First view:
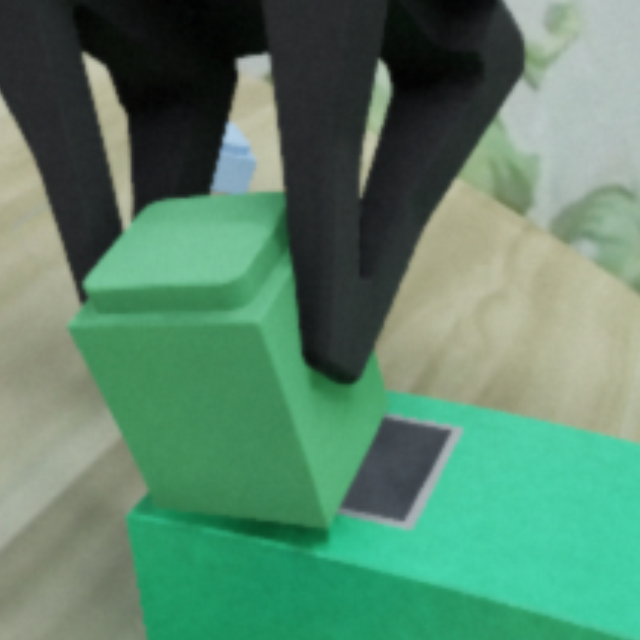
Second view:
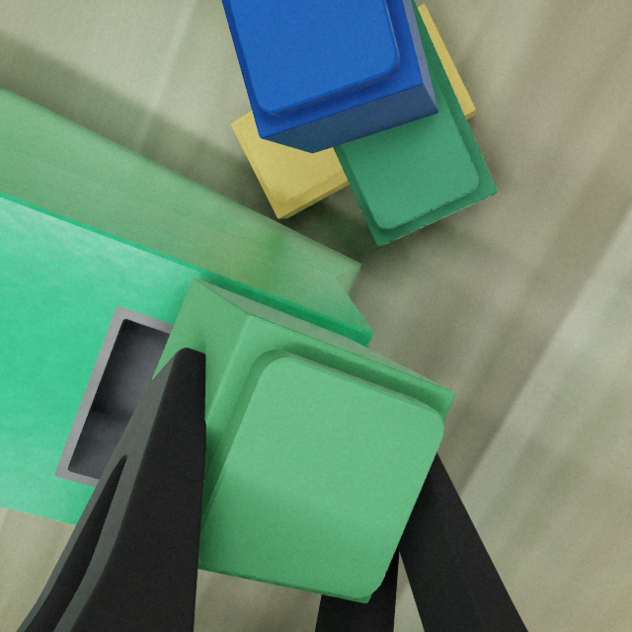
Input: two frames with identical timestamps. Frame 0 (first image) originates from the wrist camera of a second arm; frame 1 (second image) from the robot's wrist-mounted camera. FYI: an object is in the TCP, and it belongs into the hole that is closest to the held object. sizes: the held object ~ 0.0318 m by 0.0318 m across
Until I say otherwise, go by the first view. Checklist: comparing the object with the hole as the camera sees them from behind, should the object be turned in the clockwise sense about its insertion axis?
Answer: No
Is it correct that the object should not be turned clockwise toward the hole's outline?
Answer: Yes
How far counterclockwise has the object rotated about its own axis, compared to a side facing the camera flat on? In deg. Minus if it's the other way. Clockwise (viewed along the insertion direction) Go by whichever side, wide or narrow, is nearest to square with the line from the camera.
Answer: -34
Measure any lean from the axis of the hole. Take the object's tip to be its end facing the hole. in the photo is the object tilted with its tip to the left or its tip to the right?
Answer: right
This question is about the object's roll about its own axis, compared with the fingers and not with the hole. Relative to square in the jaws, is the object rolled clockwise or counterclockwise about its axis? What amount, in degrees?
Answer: 0°
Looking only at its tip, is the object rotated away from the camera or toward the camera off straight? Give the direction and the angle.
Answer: Away from the camera, 8°
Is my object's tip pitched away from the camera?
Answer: Yes.
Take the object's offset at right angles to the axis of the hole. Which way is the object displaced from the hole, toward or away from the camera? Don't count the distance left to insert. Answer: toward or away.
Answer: toward
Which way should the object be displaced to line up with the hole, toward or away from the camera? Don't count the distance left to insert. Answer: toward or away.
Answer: away
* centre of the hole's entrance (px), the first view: [341, 455]
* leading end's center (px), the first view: [275, 457]
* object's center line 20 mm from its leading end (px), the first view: [239, 361]
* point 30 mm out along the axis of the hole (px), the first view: [329, 296]
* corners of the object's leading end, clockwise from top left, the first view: [229, 395], [391, 406], [329, 533], [156, 511]
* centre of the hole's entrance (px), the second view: [179, 422]
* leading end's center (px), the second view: [240, 389]
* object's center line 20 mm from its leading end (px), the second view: [272, 424]
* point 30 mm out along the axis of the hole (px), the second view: [171, 518]
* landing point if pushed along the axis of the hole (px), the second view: [239, 377]
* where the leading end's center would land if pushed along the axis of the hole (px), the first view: [278, 482]
